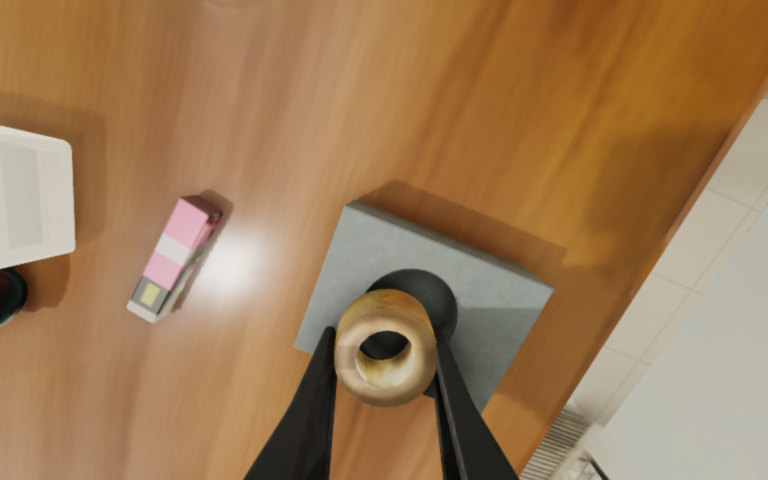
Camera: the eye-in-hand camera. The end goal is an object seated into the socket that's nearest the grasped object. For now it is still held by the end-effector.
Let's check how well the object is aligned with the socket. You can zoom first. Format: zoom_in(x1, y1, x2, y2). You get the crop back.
zoom_in(280, 210, 530, 460)
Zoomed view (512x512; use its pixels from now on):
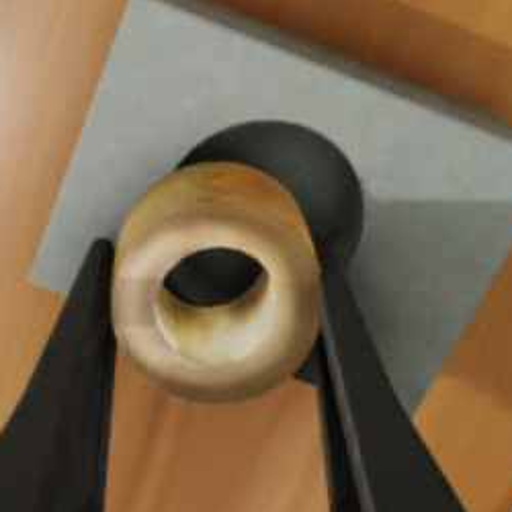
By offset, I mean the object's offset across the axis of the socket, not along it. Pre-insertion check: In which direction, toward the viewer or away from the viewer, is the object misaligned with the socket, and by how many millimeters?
Away from the viewer, 7.6 mm
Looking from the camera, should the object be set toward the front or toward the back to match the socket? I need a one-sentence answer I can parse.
It should be set toward the front.
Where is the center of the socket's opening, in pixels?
[258, 223]
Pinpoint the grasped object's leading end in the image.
[210, 256]
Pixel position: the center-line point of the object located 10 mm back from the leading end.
[209, 284]
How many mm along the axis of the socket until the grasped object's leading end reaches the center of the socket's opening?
0.9 mm
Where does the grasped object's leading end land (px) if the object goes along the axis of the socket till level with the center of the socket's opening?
[210, 254]
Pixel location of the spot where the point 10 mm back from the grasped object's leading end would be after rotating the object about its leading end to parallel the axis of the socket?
[208, 283]
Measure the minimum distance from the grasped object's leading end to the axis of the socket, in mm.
13.1
